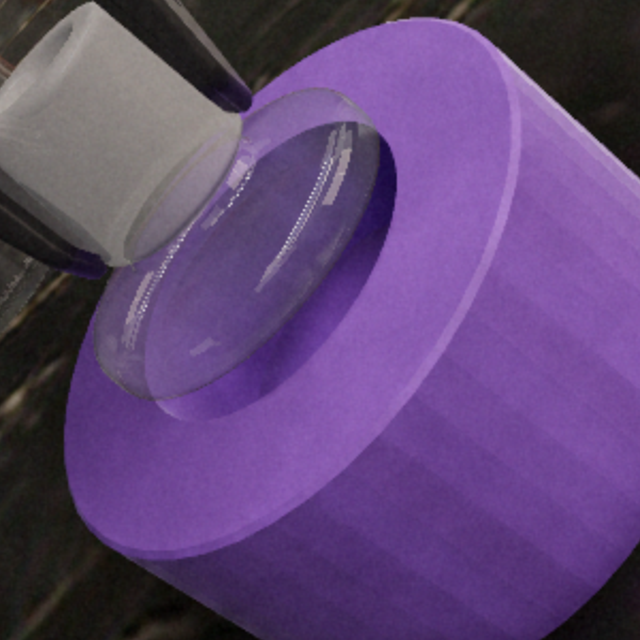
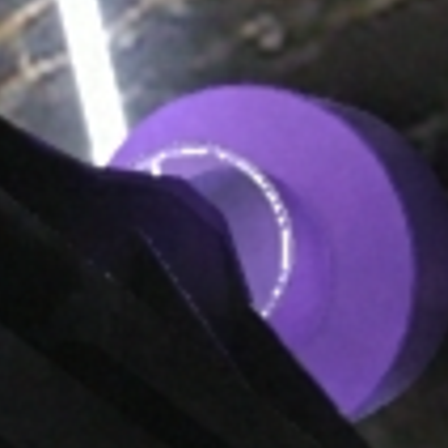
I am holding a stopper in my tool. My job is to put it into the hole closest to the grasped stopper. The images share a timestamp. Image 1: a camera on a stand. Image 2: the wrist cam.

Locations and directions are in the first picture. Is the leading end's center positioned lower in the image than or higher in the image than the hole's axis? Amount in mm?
0.0 mm
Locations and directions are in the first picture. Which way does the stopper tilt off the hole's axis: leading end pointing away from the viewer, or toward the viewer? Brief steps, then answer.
If it were straight, the stopper would be seen about 62° from end-on
It's seen about 68° from end-on
Its back end leans 68 - 62 = 6° away from the viewer, so its leading end points toward the viewer
Final answer: Toward
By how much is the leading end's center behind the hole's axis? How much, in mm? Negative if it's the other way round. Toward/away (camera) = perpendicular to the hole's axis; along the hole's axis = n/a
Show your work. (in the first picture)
The first picture: leading end at (251, 256), hole at (262, 264)
The second picture: leading end at (198, 245), hole at (230, 271)
Let g be the gap along the axis, d the offset away from the first picture's camera, and s the offset downward in the first picture
s ≈ 0.0 mm
In the first picture it looks 1.4 mm out along the axis: 0.88 g + 0.48 d = 1.4
In the second picture it looks -5.5 mm across the axis (down is positive): 0.85 d - 0.53 s = -5.5
Solving: g = 5.1 mm, d = -6.5 mm
Final answer: -6.5
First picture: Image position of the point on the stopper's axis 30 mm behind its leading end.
(37, 71)
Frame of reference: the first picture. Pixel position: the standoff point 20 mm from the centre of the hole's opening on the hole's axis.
(128, 163)
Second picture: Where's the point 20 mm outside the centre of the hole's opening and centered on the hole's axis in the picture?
(182, 277)
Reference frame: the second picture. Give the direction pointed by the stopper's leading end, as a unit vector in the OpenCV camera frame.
[0.51, -0.19, 0.84]
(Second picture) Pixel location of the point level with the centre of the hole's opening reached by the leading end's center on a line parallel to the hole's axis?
(210, 244)
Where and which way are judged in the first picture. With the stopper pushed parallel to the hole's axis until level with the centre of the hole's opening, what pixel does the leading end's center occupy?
(286, 282)
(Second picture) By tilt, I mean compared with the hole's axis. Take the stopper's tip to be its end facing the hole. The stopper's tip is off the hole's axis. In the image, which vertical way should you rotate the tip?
Down
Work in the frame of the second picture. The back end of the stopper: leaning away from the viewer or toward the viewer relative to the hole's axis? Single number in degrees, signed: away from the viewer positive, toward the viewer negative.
-1
